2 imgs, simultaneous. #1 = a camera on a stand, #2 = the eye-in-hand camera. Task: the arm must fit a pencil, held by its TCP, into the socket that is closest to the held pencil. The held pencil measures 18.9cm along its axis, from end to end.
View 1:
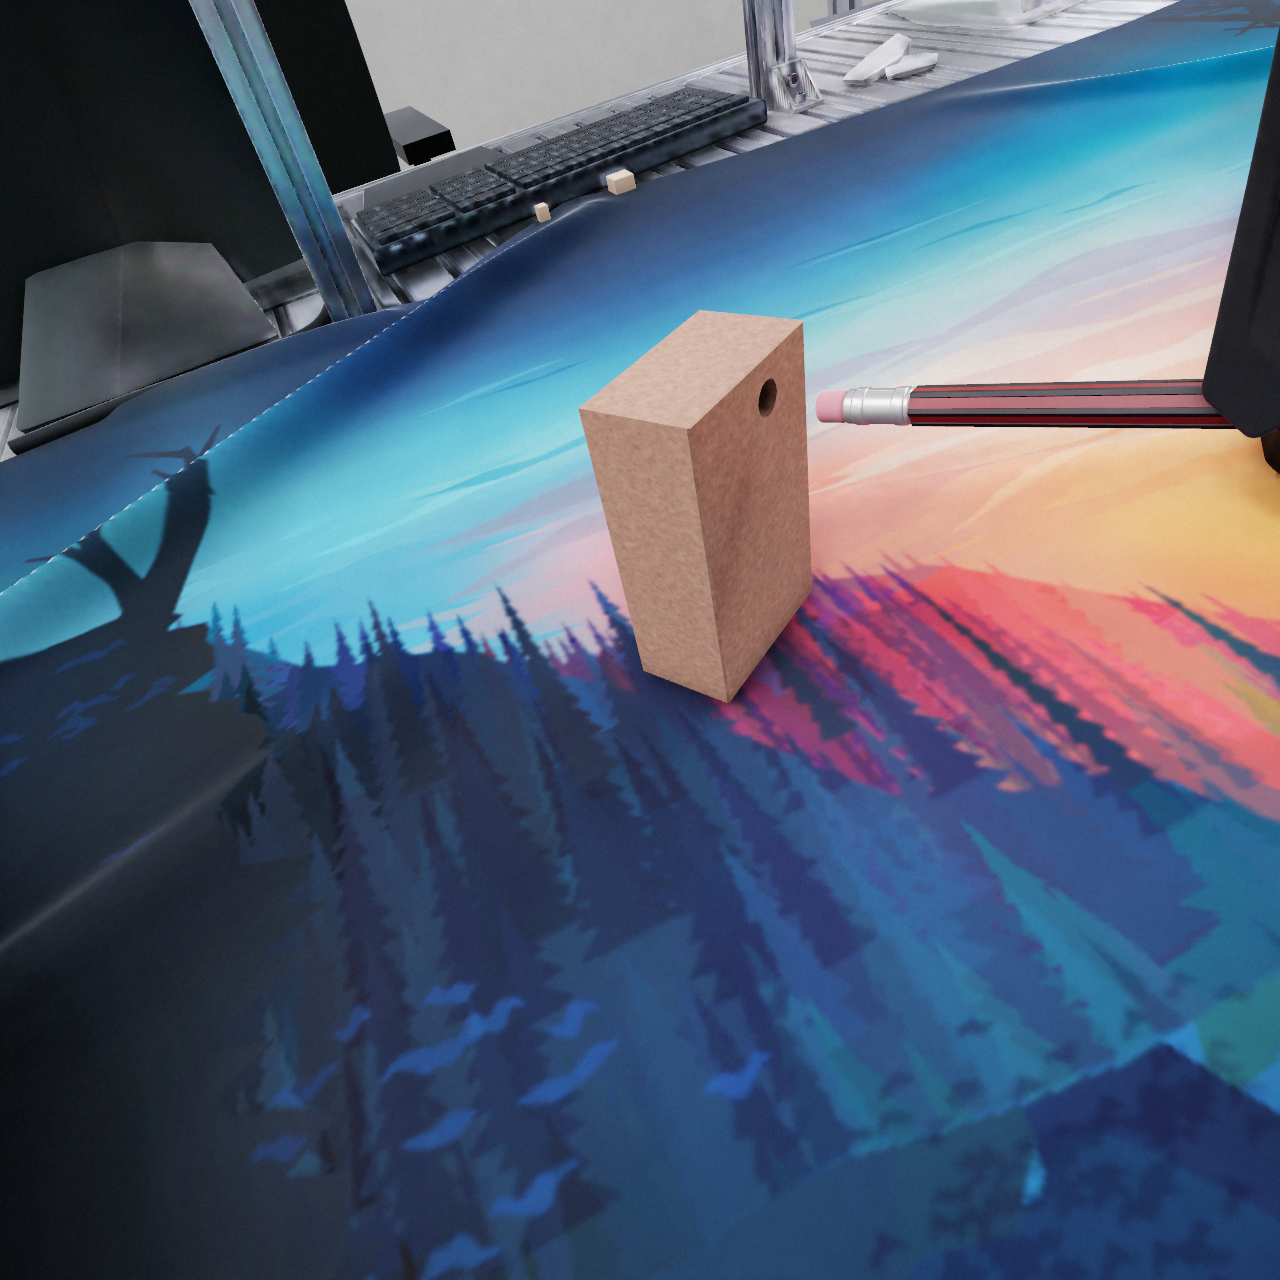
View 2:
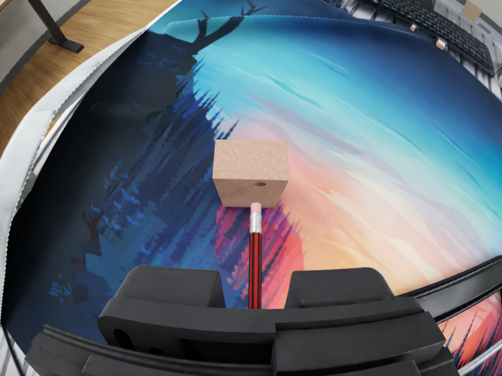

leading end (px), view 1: (821, 406)
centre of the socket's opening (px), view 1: (767, 398)
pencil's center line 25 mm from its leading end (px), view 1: (928, 405)
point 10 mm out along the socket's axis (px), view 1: (805, 404)
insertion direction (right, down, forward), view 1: [-0.81, -0.29, 0.51]
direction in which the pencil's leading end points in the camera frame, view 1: [-0.77, -0.17, 0.61]
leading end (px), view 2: (256, 204)
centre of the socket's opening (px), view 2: (259, 184)
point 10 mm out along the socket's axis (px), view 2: (259, 197)
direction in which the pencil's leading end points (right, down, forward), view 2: [0.02, -0.90, 0.44]
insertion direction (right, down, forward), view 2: [0.02, -0.96, 0.29]
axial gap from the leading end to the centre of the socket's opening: 15.4 mm
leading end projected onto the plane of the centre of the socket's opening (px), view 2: (256, 183)
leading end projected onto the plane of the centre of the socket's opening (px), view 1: (762, 397)

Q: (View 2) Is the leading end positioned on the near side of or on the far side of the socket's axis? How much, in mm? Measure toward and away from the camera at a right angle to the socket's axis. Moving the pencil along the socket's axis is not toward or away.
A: 1.8 mm to the near side

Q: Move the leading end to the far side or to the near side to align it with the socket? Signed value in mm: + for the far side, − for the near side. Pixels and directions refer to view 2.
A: 1.8

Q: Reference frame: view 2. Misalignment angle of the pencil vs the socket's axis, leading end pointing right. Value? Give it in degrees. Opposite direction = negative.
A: 0

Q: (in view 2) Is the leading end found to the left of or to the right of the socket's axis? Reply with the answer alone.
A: left

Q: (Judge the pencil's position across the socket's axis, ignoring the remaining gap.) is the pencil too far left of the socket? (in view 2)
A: yes

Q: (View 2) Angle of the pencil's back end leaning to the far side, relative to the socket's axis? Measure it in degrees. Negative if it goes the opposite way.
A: -9

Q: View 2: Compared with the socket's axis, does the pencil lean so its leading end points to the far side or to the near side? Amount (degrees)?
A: 9° to the far side

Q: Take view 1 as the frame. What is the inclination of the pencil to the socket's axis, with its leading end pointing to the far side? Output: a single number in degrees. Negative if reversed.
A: 5

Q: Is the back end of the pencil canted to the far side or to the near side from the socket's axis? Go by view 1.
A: near side

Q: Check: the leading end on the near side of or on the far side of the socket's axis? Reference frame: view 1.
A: near side

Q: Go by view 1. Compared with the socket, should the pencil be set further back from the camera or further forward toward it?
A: Further back
